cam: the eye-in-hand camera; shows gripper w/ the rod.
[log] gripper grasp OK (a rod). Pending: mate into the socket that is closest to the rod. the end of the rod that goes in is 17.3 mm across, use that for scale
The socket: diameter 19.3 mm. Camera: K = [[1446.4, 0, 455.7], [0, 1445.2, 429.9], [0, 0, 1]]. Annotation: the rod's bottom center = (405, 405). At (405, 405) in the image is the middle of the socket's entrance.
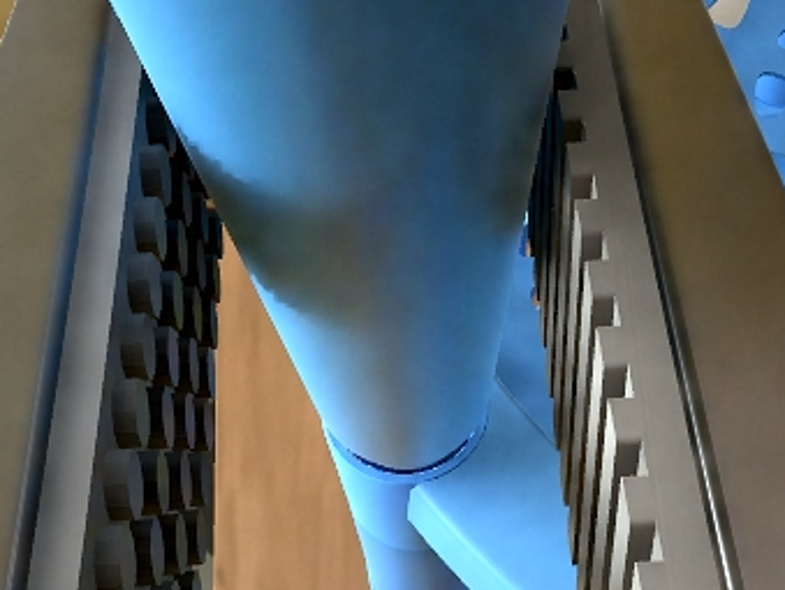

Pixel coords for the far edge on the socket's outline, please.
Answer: (395, 341)
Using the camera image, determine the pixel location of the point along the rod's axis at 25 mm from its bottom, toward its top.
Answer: (400, 366)
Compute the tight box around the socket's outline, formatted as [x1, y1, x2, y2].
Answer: [333, 341, 478, 473]
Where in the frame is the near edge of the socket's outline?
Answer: (416, 472)
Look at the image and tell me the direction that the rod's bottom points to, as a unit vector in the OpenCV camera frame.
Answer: [-0.01, 0.16, 0.99]
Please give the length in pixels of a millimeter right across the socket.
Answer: 7.4
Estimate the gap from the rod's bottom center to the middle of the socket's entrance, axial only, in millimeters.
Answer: 5.4
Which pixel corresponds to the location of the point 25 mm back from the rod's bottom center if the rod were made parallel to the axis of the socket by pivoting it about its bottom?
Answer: (391, 318)
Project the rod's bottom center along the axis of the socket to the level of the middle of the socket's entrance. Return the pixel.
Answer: (408, 421)
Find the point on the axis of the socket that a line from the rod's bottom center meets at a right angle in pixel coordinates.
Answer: (403, 389)
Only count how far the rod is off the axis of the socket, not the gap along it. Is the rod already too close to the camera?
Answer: Yes
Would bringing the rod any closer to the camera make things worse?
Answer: Yes
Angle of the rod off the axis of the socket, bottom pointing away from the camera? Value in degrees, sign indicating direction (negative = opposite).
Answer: 14
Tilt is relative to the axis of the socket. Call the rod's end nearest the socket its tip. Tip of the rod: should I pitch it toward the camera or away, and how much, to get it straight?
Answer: Toward, 14°
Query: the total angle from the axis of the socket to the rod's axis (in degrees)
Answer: 14
